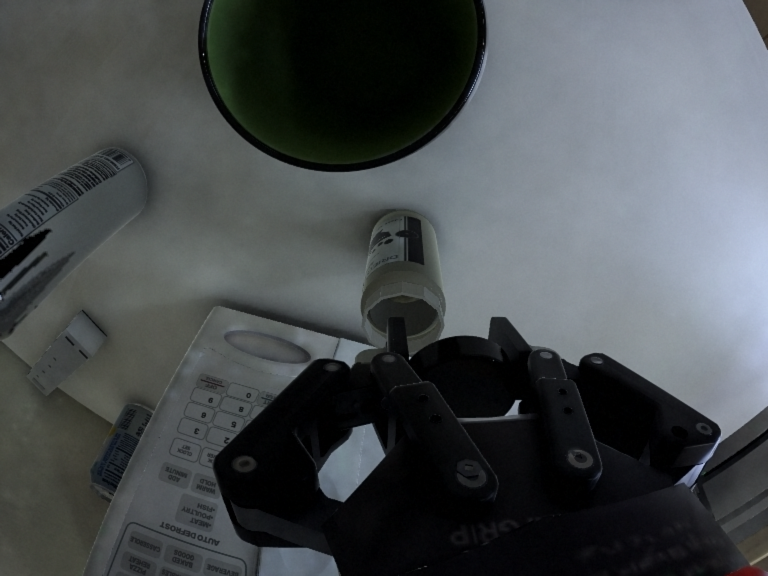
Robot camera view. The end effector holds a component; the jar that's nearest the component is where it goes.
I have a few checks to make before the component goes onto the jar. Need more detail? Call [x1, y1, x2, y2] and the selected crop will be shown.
[260, 230, 570, 540]
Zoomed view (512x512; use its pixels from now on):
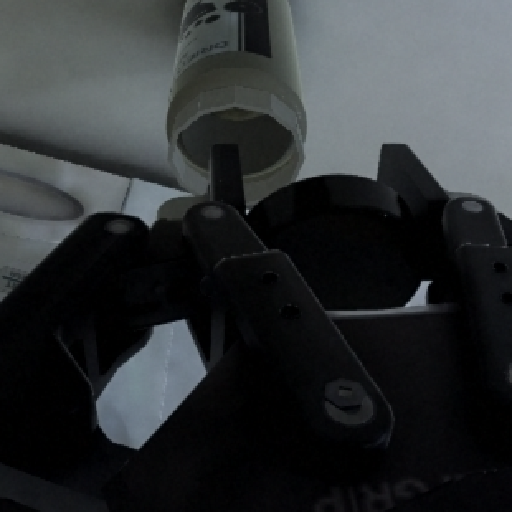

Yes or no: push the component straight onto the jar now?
No. Tilt the component's tail end 4° left and 4° away from the camera, pivoting on its leading end. Move the component 21.6 mm left and 0.6 mm away from the camera. Then guide it straight on.
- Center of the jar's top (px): (236, 159)
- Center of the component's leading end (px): (324, 247)
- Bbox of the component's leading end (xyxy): [231, 173, 414, 308]
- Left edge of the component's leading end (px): (231, 257)
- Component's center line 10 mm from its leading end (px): (331, 277)
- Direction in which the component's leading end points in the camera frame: [-0.01, -0.50, 0.87]
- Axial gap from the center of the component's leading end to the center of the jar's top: 35.5 mm
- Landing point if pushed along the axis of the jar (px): (312, 152)
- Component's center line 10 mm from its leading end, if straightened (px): (328, 280)
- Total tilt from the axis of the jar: 6°
